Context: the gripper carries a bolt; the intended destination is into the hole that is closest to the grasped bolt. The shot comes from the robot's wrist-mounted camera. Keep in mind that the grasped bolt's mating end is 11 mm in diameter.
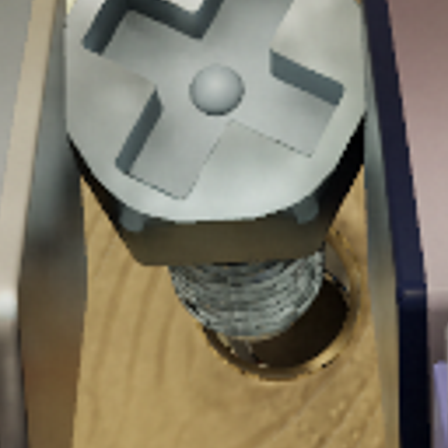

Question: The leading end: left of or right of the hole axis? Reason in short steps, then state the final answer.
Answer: Leading end at [252, 288], hole at [277, 293]
Gap along the axis ≈ 13.2 mm
Pushed straight in, it lands at [255, 296]
Its miss has a component of 21.8 px left
Scale that way ≈ 12.38 px/mm
Offset = 21.8 / 12.38 = 1.8 mm
Answer: left
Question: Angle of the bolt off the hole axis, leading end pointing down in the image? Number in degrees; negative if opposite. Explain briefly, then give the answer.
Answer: Leading end at [252, 288]
50 mm back along its center line: [213, 70]
If it were straight, that would be at [237, 248]
The difference has a component of 179.5 px up in the image
At about 17.81 px/mm, that's 179.5 / 17.81 = 10.1 mm
Its tail end leans asin(10.1 / 50) = 12° that way, so its leading end points down in the image
Answer: 12
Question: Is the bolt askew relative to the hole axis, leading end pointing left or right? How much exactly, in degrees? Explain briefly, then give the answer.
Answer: Leading end at [252, 288]
50 mm back along its center line: [213, 70]
If it were straight, that would be at [237, 248]
The difference has a component of 24.4 px left
At about 17.81 px/mm, that's 24.4 / 17.81 = 1.4 mm
Its tail end leans asin(1.4 / 50) = 2° that way, so its leading end points right
Answer: right, 2 degrees
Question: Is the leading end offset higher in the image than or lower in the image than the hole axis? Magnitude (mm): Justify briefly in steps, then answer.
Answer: Leading end at [252, 288], hole at [277, 293]
Gap along the axis ≈ 13.2 mm
Pushed straight in, it lands at [255, 296]
Its miss has a component of 2.9 px down in the image
Scale that way ≈ 12.5 px/mm
Offset = 2.9 / 12.5 = 0.2 mm
Answer: lower, 0.2 mm
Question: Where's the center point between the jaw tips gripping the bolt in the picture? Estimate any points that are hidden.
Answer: [218, 131]
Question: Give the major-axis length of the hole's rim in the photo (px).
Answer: 170 px
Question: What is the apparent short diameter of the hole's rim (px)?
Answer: 167 px
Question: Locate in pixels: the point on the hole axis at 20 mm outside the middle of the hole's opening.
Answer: [275, 281]
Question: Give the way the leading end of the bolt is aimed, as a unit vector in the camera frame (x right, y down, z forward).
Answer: [0.06, 0.38, 0.92]
